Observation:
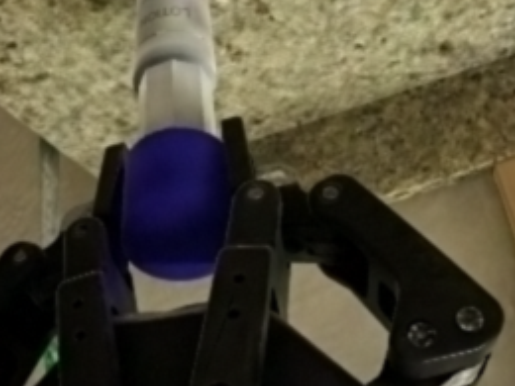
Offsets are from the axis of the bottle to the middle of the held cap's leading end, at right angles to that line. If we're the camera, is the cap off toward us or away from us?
toward us
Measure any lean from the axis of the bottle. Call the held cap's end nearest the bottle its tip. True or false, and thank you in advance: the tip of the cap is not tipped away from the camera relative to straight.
False
